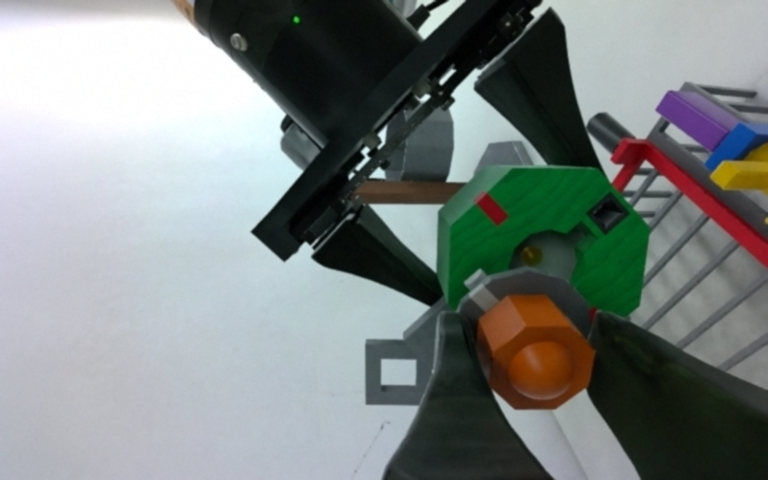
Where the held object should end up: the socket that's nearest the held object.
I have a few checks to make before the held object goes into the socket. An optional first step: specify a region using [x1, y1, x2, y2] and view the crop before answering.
[340, 160, 650, 470]
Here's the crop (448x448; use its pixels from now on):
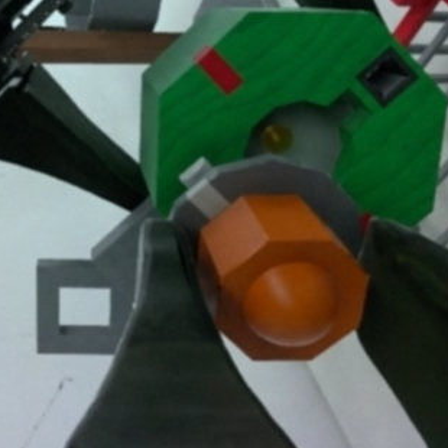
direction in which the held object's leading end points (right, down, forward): [0.00, -0.34, 0.94]
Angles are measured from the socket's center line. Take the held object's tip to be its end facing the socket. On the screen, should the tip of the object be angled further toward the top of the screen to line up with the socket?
No
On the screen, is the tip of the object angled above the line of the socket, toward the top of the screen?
Yes
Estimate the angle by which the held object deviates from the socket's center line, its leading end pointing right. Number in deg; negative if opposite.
-1
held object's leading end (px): [240, 213]
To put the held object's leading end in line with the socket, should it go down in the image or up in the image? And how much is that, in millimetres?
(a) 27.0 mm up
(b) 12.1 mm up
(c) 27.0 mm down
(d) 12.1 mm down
b
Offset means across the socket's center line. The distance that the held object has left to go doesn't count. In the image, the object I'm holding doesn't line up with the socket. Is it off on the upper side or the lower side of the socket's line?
lower
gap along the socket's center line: 7.0 mm
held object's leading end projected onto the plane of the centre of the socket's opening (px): [231, 203]
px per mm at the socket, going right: 4.3
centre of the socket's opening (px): [299, 154]
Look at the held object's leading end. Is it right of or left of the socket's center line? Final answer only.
left
